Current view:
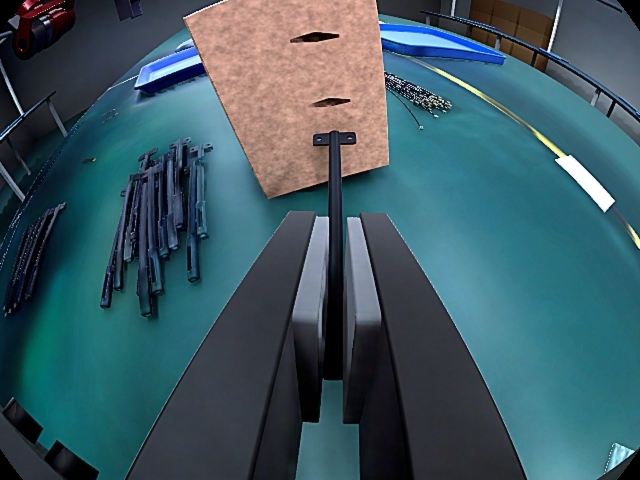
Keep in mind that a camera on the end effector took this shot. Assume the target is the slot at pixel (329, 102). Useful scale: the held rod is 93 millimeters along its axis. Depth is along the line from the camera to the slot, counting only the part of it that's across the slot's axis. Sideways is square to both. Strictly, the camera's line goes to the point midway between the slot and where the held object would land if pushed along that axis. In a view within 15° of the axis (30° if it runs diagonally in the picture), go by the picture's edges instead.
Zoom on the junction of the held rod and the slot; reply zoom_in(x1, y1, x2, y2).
zoom_in(260, 80, 500, 320)
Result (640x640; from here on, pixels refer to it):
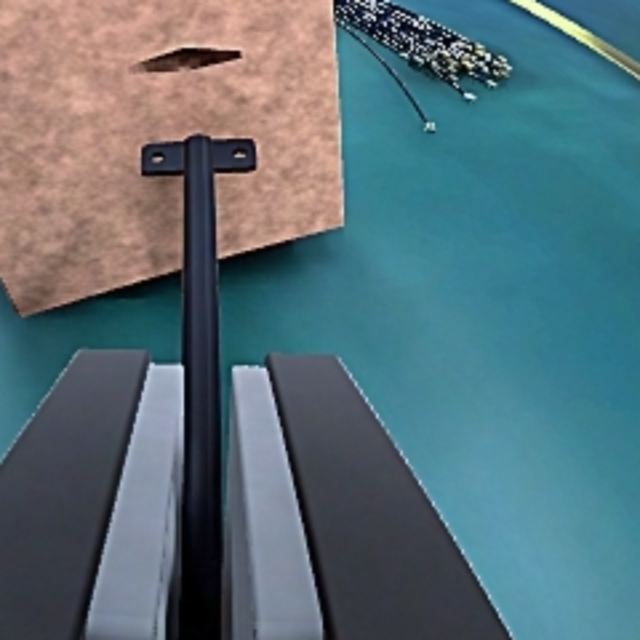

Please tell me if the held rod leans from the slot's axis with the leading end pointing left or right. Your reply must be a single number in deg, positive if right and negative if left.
15

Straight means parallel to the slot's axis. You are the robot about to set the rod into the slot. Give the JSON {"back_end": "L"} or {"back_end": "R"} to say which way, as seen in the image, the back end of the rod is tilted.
{"back_end": "L"}

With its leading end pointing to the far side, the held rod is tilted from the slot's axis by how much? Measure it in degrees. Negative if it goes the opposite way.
-1

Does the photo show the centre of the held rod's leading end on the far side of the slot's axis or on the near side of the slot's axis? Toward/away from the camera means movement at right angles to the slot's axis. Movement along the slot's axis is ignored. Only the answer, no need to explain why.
Far side

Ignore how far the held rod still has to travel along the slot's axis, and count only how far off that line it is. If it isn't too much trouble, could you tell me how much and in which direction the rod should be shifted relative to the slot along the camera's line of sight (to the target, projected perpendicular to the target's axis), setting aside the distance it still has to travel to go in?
9.7 mm toward the camera
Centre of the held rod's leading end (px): (198, 141)
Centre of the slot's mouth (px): (184, 59)
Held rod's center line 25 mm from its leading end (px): (199, 252)
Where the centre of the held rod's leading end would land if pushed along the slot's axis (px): (184, 116)
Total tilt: 16°
